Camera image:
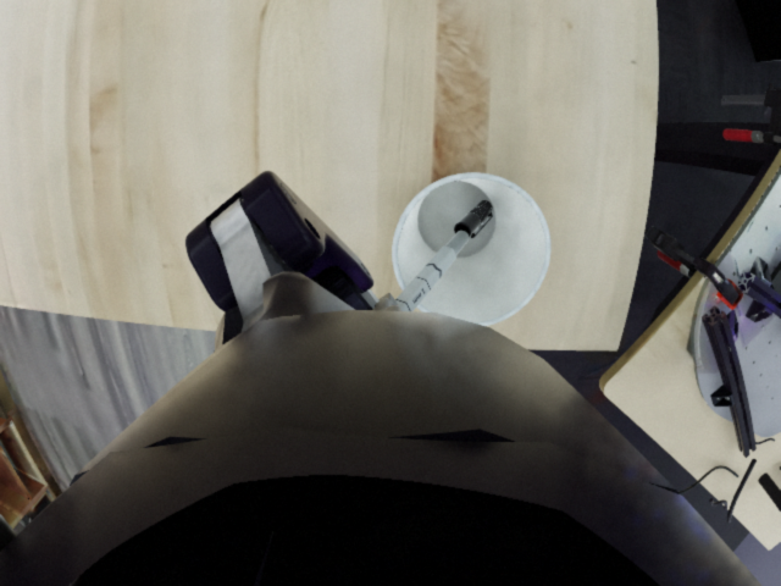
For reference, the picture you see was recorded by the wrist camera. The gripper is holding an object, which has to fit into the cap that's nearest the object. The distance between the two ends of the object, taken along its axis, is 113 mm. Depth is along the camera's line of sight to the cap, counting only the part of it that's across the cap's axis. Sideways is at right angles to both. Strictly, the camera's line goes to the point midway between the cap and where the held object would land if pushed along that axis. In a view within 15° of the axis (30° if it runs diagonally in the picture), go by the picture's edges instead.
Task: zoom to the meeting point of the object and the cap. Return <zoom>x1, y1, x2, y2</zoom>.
<zoom>380, 170, 510, 300</zoom>
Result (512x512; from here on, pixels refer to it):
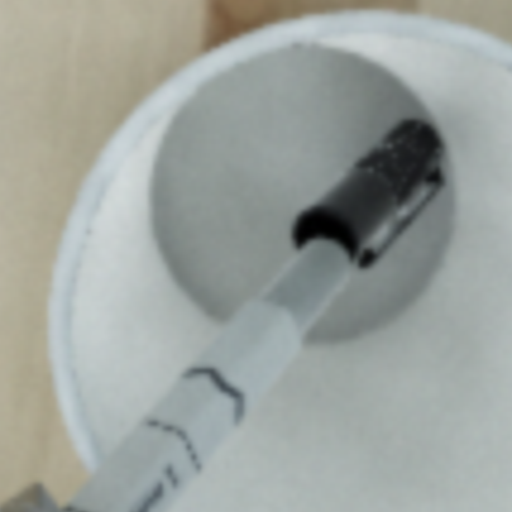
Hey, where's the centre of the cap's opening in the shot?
(324, 240)
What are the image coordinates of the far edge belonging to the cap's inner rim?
(307, 258)
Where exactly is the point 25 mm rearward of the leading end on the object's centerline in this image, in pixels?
(270, 328)
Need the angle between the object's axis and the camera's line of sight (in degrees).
31
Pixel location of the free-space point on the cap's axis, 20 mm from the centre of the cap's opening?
(275, 291)
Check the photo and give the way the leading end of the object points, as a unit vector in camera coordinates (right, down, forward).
[0.48, -0.50, 0.72]
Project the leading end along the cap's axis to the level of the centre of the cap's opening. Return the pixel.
(347, 240)
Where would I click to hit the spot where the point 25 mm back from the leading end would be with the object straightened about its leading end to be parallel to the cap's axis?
(260, 332)
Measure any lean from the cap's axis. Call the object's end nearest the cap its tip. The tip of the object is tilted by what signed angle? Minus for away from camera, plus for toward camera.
-4°
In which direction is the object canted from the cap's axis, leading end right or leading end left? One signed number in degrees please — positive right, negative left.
-2
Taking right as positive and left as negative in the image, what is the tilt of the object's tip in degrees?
-2°
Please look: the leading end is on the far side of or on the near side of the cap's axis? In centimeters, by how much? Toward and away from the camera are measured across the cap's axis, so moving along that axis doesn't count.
0.3 cm to the near side
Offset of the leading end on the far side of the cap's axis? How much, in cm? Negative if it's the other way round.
-0.3
